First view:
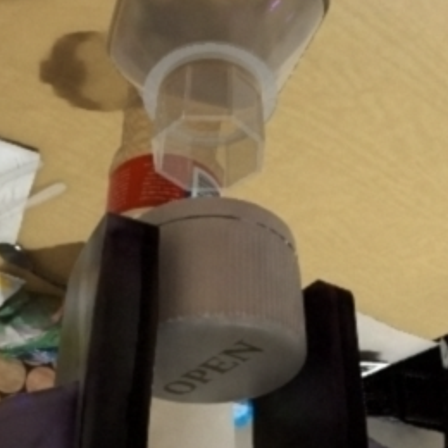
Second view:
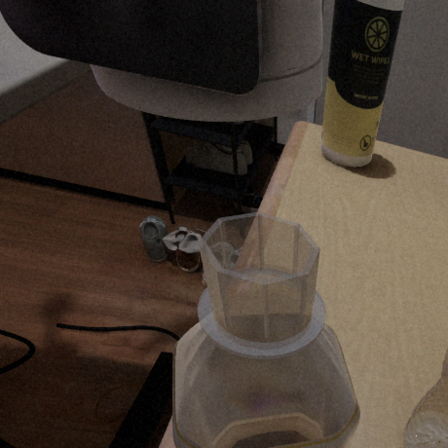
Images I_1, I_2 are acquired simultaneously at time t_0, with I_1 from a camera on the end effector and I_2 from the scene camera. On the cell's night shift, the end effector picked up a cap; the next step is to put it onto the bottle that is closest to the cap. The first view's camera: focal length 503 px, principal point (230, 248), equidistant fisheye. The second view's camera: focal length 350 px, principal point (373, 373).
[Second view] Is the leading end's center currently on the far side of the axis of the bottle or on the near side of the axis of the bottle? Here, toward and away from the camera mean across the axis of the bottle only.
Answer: Near side
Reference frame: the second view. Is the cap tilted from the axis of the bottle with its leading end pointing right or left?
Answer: Right
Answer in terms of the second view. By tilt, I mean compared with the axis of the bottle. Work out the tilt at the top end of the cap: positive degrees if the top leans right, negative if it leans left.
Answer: -6°
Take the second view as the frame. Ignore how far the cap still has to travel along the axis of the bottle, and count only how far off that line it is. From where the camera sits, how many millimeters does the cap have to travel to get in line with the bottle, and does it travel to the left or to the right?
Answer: 5 mm, to the right
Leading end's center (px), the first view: (206, 258)
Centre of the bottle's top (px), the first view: (208, 156)
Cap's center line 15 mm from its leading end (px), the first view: (209, 335)
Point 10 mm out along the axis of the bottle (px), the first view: (207, 191)
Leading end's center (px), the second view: (217, 78)
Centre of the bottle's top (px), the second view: (262, 244)
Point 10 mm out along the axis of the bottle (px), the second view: (260, 202)
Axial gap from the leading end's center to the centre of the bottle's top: 30 mm
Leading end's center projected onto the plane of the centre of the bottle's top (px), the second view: (236, 249)
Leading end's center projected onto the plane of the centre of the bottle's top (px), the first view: (209, 137)
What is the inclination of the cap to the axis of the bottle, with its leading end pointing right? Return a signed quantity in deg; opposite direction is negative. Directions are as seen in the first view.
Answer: -2
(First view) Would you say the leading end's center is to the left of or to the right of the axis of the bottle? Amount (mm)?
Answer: 0 mm
